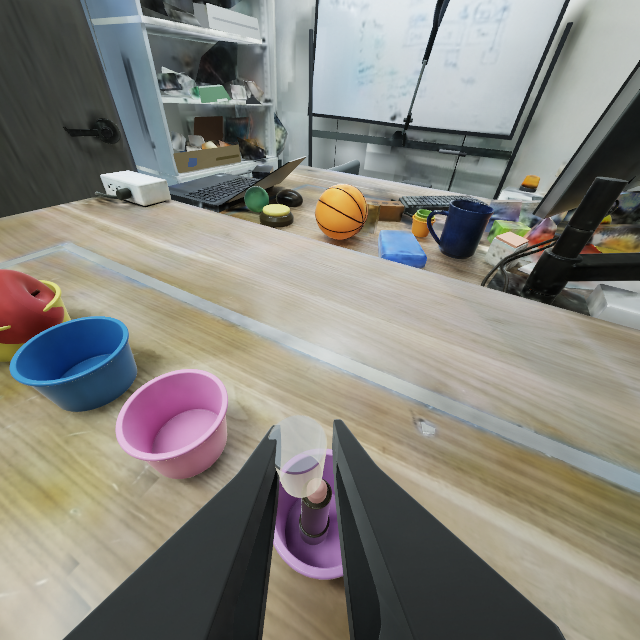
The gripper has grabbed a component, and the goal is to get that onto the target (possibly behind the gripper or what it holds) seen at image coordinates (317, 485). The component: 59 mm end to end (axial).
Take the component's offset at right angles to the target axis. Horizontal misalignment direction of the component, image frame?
left
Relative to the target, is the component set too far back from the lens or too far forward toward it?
Too far back from the lens, 1.5 mm.
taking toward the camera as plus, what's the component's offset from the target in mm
-1.5 mm
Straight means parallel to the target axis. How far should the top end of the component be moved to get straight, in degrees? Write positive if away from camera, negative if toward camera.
+12.8°
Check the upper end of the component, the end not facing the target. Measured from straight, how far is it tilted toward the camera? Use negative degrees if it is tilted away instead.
12.8°
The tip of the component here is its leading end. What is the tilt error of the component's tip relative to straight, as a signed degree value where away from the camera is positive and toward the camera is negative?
+12.8°
